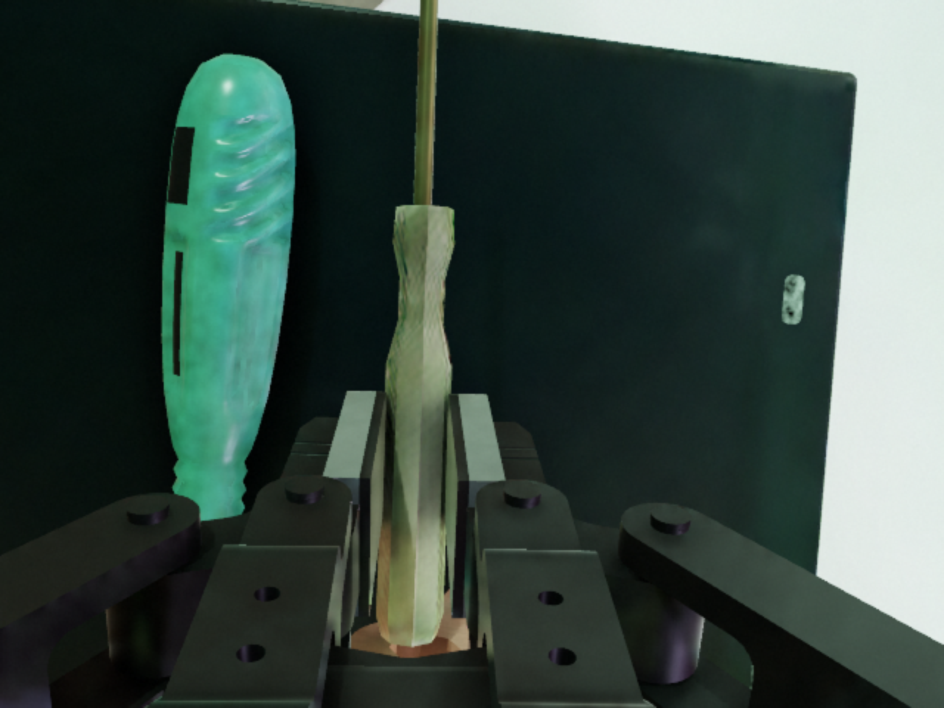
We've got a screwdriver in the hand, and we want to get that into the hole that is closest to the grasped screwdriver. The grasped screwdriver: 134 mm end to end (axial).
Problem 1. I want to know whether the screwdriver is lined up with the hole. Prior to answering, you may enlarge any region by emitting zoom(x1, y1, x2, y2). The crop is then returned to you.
zoom(270, 408, 570, 708)
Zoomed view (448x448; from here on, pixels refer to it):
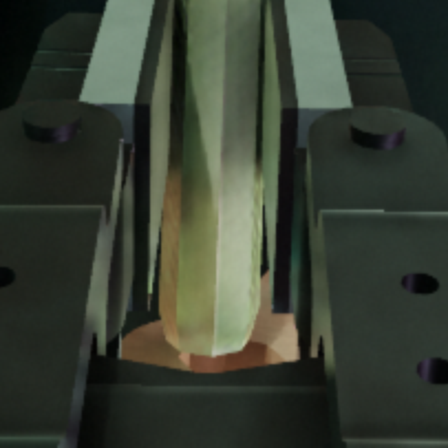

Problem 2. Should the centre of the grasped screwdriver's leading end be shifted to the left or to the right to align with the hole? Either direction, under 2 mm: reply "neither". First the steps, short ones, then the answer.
Leading end at (208, 339), hole at (233, 359)
Gap along the axis ≈ 2.1 mm
Pushed straight in, it lands at (206, 356)
Its miss has a component of 27.2 px to the left
Scale that way ≈ 8.4 px/mm
Offset = 27.2 / 8.4 = 3.2 mm
=> right

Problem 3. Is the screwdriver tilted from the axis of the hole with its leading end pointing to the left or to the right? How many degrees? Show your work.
Leading end at (208, 339)
30 mm back along its center line: (215, 89)
If it were straight, that would be at (235, 92)
The difference has a component of 19.9 px to the left
At about 8.52 px/mm, that's 19.9 / 8.52 = 2.3 mm
Its tail end leans asin(2.3 / 30) = 4° that way, so its leading end points to the right
=> 4° right

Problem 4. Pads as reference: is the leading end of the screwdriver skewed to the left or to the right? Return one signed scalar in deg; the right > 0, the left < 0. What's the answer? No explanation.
0

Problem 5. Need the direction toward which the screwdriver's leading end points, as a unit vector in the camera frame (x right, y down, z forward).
[-0.03, 1.00, 0.06]

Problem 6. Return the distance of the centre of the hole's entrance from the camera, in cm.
17.1 cm

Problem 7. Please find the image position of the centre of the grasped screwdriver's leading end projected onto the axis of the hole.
(235, 342)
